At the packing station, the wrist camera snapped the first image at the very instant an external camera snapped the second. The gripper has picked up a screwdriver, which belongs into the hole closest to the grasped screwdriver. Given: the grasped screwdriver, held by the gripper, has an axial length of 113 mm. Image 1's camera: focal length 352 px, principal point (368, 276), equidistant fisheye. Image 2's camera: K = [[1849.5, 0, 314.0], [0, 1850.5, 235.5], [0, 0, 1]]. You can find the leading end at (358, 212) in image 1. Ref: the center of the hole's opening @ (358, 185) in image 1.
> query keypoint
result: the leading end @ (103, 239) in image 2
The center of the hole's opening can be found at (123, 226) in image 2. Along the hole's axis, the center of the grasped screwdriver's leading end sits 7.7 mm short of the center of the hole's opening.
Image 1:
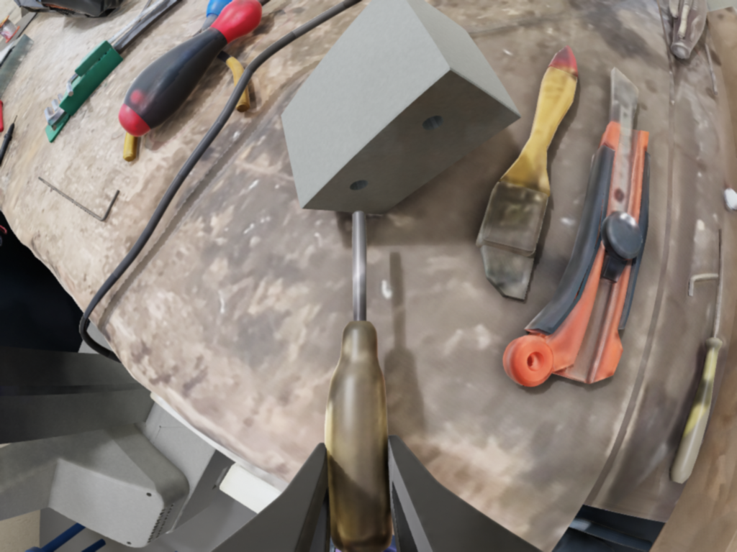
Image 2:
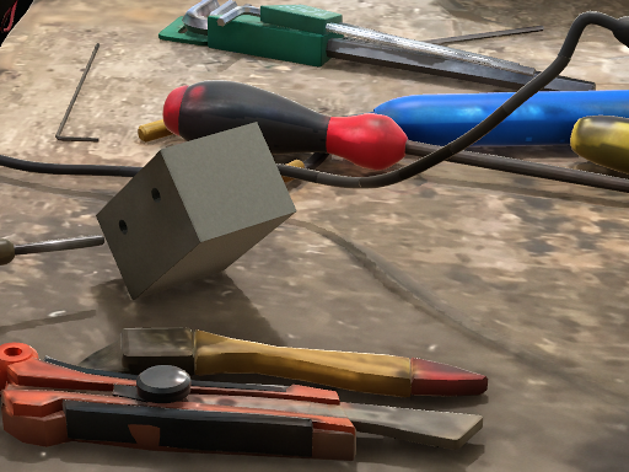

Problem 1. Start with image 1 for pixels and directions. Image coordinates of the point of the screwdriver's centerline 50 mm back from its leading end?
(362, 361)
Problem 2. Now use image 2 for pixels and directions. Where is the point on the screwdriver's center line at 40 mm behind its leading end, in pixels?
(7, 251)
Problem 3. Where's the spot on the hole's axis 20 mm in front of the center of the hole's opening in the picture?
(80, 240)
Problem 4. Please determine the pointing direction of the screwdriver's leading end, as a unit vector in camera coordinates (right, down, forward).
[0.91, -0.12, 0.39]
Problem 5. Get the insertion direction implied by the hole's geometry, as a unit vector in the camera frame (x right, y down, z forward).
[0.80, -0.26, 0.54]
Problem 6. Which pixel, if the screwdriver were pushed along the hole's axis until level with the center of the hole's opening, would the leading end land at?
(119, 234)
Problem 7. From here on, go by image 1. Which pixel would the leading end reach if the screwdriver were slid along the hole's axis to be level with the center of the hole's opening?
(353, 193)
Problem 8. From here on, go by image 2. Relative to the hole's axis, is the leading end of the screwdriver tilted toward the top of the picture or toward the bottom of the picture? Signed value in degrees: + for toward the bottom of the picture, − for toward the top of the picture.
10
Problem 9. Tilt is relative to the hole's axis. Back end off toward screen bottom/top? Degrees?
Toward screen top, 10°
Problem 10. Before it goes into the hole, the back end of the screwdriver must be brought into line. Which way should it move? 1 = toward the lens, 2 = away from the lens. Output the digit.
1
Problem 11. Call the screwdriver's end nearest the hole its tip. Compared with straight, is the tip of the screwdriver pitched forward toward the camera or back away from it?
The tip is pitched forward toward the camera.
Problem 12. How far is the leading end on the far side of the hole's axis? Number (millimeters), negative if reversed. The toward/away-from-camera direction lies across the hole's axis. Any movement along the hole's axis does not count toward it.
4.8
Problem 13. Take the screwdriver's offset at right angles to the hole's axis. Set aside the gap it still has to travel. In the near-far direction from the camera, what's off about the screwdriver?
It's too far from the camera.
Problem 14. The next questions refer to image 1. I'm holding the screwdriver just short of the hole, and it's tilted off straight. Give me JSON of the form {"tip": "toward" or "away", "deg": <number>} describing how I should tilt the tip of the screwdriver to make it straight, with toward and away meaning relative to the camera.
{"tip": "toward", "deg": 3}
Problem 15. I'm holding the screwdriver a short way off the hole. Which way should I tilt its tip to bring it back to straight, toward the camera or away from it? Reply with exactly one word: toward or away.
toward
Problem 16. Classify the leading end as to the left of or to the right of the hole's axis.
left
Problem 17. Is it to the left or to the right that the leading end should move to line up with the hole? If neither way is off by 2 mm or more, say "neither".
right
